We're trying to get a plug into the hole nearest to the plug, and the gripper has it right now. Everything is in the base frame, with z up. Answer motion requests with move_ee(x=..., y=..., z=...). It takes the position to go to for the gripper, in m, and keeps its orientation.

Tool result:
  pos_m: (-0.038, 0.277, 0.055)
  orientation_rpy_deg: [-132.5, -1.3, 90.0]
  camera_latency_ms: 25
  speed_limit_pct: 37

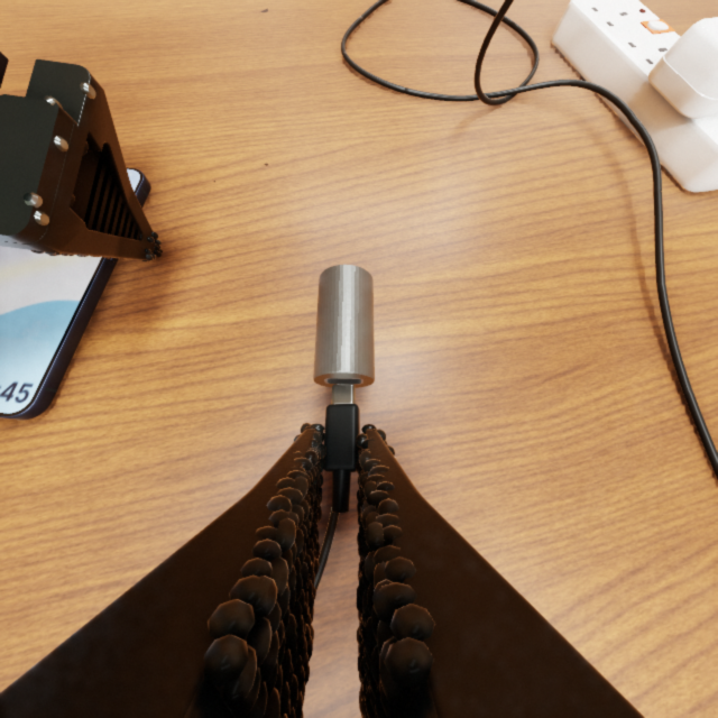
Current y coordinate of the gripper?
0.277
